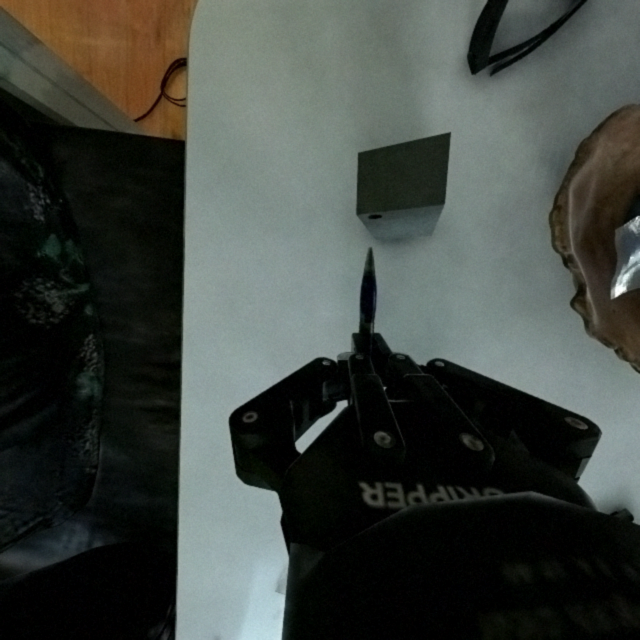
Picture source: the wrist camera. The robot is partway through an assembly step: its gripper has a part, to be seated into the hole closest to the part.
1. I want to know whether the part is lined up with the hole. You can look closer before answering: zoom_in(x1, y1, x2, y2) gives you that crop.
zoom_in(300, 190, 420, 310)
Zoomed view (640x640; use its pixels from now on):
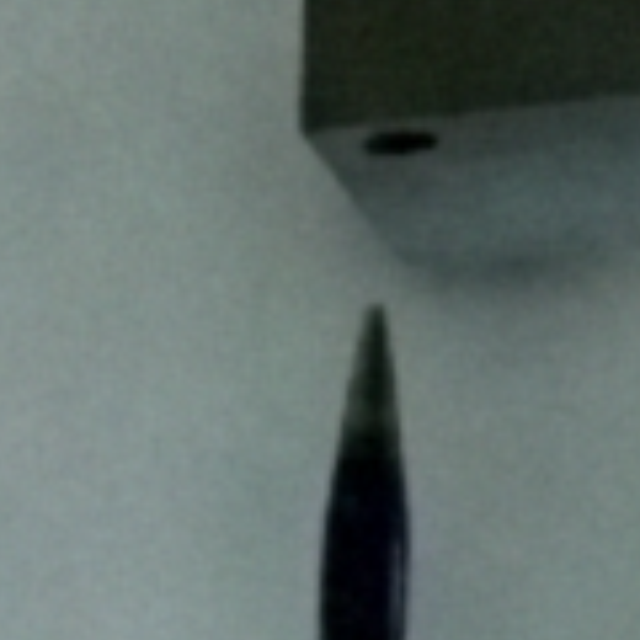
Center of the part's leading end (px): (375, 306)
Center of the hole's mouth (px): (399, 143)
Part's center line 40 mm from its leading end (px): (361, 620)
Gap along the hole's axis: 20 mm
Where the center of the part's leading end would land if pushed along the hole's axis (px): (381, 140)
